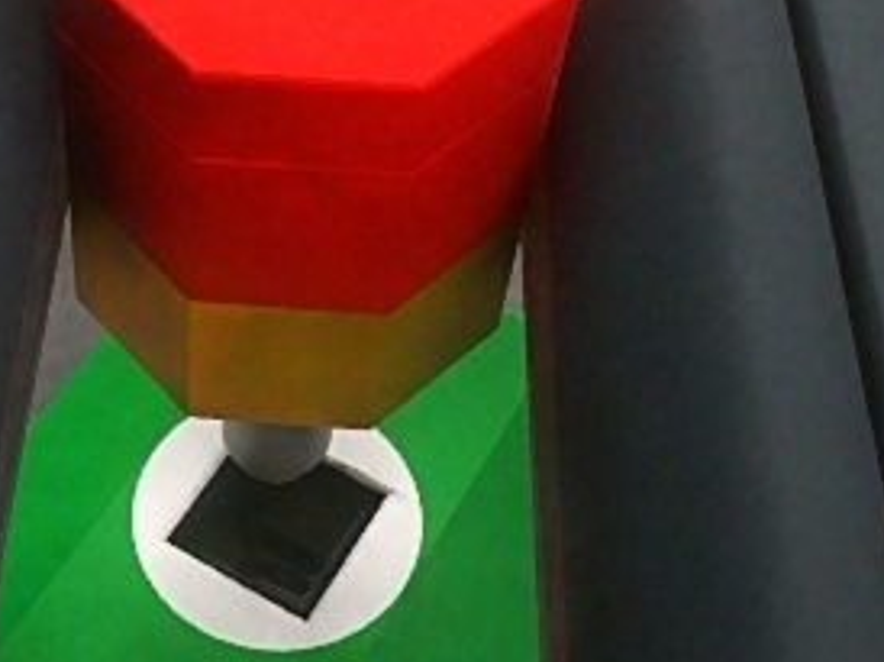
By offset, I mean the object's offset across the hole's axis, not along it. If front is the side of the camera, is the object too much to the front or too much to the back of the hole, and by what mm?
Too much to the back, 3 mm.
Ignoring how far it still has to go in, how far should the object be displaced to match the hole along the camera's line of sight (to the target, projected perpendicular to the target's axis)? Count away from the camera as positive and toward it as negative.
-3 mm
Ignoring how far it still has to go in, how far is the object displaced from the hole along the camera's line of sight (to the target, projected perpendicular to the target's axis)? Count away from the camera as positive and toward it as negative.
+3 mm
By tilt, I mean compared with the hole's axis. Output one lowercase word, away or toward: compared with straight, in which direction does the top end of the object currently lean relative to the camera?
toward
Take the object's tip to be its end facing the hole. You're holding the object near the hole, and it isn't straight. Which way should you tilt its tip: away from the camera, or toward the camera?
toward
